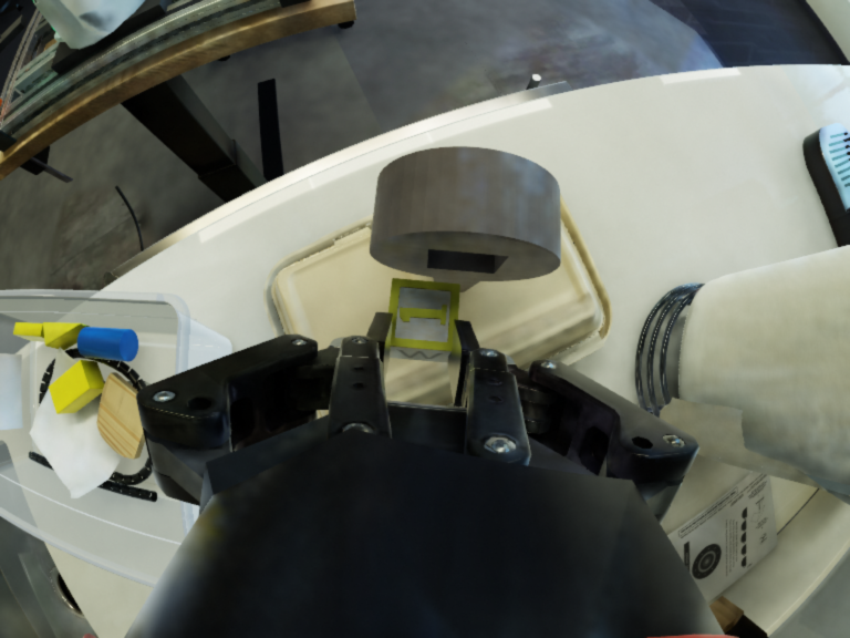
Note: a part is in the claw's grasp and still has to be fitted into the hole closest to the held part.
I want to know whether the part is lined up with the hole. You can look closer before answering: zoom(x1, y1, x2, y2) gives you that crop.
zoom(290, 150, 530, 390)
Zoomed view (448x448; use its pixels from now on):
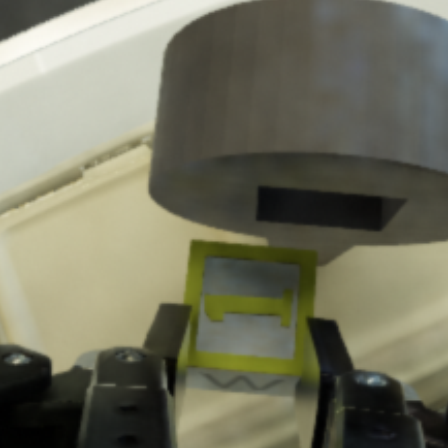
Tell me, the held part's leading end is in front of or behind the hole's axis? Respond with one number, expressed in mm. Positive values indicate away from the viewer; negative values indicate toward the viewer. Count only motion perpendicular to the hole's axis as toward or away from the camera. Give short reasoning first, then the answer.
Leading end at [251, 266], hole at [325, 210]
Gap along the axis ≈ 11.8 mm
Pushed straight in, it lands at [255, 219]
Its miss has a component of 14.0 px away from the viewer
Scale that way ≈ 0.96 px/mm
Offset = 14.0 / 0.96 = 14.6 mm
So: 14.6
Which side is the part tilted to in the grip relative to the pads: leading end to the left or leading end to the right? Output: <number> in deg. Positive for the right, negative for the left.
0
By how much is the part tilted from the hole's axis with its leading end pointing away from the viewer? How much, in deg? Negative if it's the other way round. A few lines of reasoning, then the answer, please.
If it were straight, the part would be seen about 81° from end-on
It's seen about 71° from end-on
Its tail end leans 81 - 71 = 10° toward the viewer, so its leading end points away from the viewer
So: 10
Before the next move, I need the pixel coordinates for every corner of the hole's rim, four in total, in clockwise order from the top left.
[257, 185], [408, 199], [380, 231], [255, 220]
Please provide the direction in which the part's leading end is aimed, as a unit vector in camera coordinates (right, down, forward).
[0.08, -0.96, 0.26]
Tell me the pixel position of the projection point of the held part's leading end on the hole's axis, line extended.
[322, 261]
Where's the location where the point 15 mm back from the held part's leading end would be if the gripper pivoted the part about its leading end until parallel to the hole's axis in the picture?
[247, 327]
